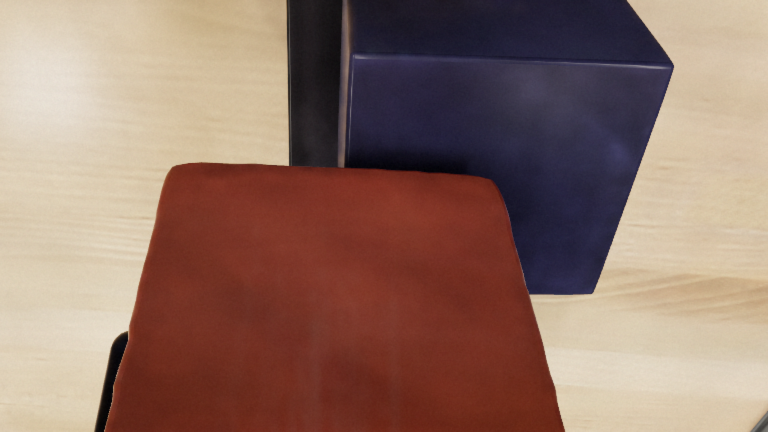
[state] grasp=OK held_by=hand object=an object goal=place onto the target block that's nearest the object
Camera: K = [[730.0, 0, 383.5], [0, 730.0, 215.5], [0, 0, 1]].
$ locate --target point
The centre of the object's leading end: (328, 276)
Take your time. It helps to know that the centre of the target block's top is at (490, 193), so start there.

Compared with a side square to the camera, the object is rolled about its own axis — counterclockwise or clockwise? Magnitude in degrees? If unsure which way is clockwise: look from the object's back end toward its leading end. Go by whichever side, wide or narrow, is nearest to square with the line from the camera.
3 degrees clockwise
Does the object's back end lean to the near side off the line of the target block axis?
No
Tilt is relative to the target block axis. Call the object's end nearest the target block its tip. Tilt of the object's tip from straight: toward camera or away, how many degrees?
Toward, 4°
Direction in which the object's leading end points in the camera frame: [-0.06, -0.69, 0.72]
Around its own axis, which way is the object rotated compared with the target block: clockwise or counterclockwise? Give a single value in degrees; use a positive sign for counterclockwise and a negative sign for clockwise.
-1
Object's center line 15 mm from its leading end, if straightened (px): (328, 342)
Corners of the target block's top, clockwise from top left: (351, 53), (679, 67), (594, 297), (338, 293)
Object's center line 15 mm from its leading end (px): (329, 346)
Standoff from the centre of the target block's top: 3.8 mm
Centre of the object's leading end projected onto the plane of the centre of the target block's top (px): (328, 261)
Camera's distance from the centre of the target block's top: 12.4 cm
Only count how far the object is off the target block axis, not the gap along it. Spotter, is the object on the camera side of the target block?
No
